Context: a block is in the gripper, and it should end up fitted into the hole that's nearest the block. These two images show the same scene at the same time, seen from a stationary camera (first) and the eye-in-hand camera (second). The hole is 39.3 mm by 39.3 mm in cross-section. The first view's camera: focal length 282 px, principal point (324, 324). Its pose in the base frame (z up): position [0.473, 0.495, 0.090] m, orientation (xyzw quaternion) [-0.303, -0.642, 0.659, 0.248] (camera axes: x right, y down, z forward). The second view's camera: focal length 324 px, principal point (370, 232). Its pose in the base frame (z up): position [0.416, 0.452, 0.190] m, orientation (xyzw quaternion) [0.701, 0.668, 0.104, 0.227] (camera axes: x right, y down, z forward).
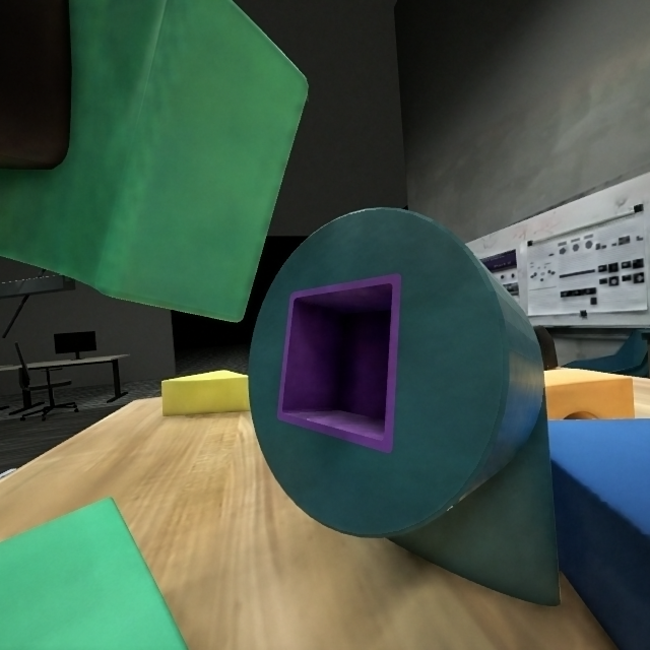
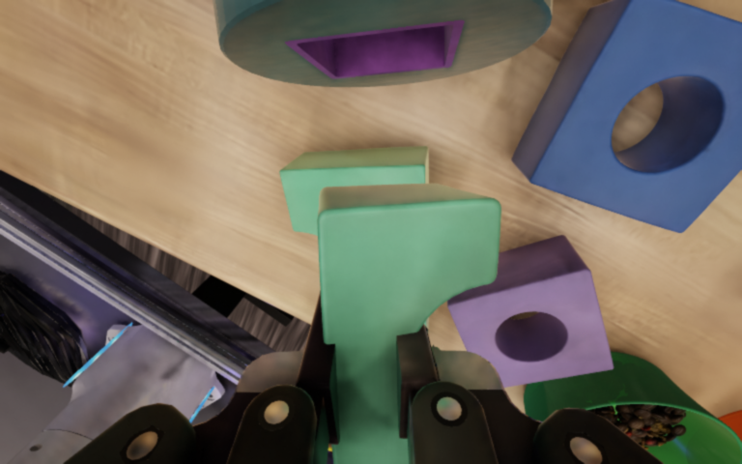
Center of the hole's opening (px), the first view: (330, 355)
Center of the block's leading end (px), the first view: (232, 214)
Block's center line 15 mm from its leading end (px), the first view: (149, 174)
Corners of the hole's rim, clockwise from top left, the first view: (294, 298), (392, 281), (383, 442), (281, 412)
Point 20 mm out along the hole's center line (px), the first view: (274, 348)
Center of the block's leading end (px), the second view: (392, 189)
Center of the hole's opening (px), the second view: (381, 56)
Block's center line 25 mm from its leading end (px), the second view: (394, 282)
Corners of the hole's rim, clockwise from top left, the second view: (294, 43), (453, 24), (444, 66), (336, 77)
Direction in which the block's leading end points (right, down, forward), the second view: [-0.03, -0.97, -0.23]
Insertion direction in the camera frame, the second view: [-0.06, -0.97, -0.23]
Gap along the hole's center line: 37.4 mm
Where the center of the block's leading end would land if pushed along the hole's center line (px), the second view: (386, 23)
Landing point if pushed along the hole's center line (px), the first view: (348, 270)
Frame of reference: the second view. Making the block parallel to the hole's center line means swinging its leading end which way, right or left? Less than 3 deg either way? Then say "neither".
neither
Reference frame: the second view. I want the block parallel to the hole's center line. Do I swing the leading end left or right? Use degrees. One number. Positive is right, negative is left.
-1
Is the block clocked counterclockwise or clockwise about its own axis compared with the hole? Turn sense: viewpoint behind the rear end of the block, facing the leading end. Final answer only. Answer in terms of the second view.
Clockwise
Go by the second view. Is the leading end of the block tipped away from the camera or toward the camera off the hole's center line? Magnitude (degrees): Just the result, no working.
0 deg
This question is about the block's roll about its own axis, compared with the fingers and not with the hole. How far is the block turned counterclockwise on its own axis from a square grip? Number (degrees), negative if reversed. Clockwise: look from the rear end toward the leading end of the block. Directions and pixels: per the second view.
-9
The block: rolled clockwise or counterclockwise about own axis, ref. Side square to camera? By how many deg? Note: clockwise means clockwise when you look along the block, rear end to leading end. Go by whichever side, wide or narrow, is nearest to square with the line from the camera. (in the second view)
11 deg clockwise
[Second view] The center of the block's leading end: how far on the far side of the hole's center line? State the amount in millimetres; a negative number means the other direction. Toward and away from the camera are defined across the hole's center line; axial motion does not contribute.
-25.7
